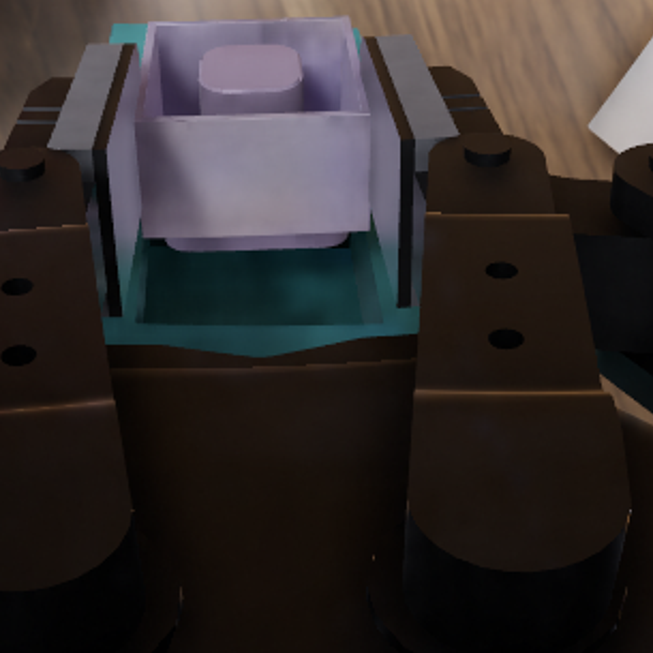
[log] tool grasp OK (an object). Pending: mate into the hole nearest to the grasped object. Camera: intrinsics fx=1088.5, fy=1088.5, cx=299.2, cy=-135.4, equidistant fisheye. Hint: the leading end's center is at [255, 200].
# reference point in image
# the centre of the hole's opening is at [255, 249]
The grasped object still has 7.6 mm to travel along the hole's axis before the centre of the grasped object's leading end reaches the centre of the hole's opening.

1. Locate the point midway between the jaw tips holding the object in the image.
[252, 123]
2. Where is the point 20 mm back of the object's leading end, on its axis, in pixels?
[251, 87]
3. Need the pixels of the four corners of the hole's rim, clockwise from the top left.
[147, 181], [356, 183], [384, 323], [135, 323]
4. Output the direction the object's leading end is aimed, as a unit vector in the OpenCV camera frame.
[0.01, 0.96, 0.29]
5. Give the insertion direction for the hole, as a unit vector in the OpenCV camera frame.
[-0.05, 0.95, 0.32]
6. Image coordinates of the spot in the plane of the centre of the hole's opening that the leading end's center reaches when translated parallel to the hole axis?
[253, 238]
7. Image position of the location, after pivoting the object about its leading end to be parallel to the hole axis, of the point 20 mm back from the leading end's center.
[260, 90]
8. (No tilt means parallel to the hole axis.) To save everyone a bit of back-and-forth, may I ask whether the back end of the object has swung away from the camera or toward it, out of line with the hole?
Away
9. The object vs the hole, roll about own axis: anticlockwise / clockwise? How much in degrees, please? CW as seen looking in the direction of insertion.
clockwise, 1°
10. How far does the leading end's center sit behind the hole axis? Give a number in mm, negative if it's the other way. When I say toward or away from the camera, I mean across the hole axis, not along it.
3
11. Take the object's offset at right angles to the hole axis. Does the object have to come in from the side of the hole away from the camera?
Yes
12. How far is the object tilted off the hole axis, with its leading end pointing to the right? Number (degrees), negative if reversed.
4
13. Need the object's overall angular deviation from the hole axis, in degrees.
4°
